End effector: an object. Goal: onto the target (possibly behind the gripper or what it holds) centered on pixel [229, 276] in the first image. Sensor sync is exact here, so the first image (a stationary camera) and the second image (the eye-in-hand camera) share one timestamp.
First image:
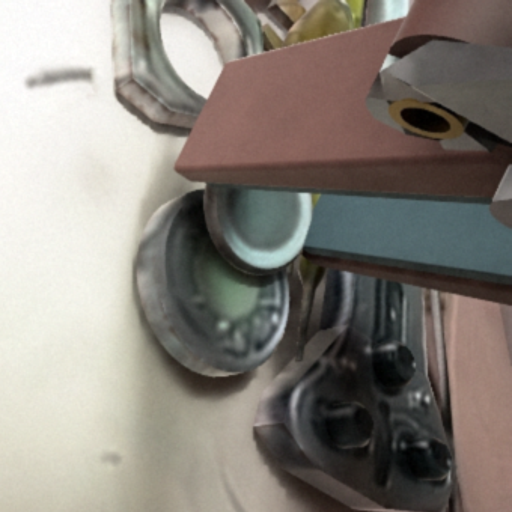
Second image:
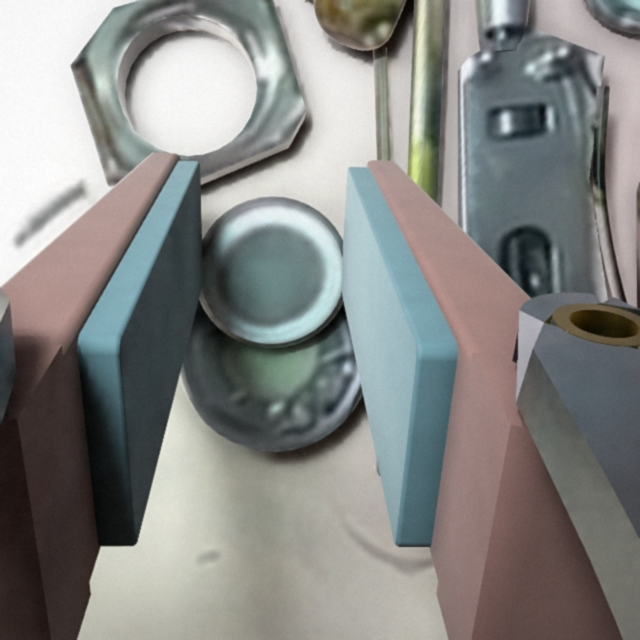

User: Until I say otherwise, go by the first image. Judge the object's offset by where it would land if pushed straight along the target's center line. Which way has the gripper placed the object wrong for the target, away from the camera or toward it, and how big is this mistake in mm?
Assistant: Away from the camera, 8.2 mm.

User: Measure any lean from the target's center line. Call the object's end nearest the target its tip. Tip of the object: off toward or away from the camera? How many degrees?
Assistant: Away, 8°

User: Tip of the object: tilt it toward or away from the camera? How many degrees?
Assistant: Toward, 8°
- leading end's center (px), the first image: [253, 207]
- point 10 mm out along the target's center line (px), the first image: [274, 262]
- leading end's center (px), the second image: [272, 272]
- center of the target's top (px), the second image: [274, 351]
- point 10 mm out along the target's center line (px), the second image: [274, 355]
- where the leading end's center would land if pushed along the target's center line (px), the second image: [272, 273]
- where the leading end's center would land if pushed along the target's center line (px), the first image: [238, 213]
